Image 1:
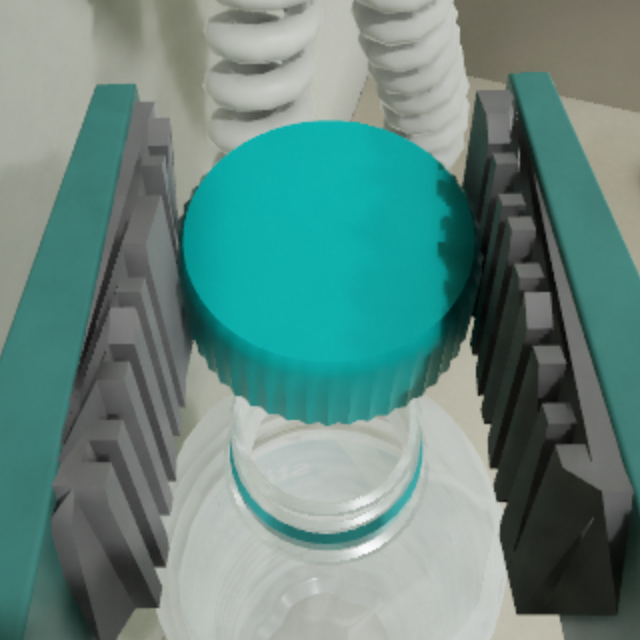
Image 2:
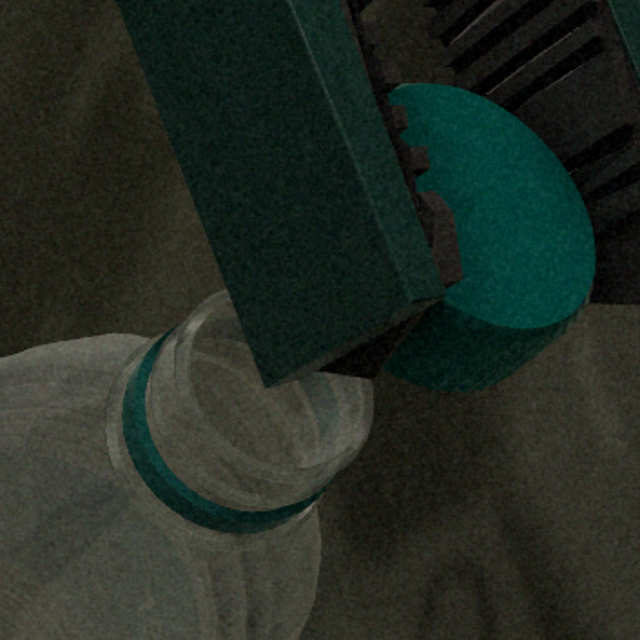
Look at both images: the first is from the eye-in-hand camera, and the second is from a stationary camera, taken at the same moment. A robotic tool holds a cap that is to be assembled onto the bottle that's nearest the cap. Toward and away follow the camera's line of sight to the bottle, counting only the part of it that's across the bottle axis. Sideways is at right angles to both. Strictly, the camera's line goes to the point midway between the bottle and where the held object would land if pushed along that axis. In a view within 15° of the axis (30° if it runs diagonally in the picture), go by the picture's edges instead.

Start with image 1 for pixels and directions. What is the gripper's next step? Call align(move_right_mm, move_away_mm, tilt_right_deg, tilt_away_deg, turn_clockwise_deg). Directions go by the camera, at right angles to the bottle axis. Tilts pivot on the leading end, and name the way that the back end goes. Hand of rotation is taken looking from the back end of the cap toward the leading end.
align(-0.5, -1.7, 0, -1, 0)
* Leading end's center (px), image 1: (328,289)
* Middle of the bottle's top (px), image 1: (325,415)
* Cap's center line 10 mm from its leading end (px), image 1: (328,240)
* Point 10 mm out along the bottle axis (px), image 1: (324,387)
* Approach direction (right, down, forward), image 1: [0.02, 0.57, 0.82]
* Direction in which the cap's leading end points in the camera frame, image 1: [0.02, 0.57, 0.82]
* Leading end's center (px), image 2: (421,258)
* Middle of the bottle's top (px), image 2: (281,376)
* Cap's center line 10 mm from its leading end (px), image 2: (472,210)
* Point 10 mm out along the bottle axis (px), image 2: (318,341)
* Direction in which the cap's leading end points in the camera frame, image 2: [-0.57, 0.51, 0.64]
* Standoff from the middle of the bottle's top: 33.3 mm
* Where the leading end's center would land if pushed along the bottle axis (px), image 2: (283,390)
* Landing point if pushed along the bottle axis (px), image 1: (328,404)
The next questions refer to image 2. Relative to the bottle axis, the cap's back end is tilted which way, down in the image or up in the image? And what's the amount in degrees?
1° down
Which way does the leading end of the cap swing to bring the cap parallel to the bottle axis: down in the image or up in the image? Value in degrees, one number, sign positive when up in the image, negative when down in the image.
-1
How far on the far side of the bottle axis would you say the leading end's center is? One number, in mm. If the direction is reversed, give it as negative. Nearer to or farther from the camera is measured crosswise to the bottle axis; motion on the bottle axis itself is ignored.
-1.3
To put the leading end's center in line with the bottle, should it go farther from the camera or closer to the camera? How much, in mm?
1.3 mm farther
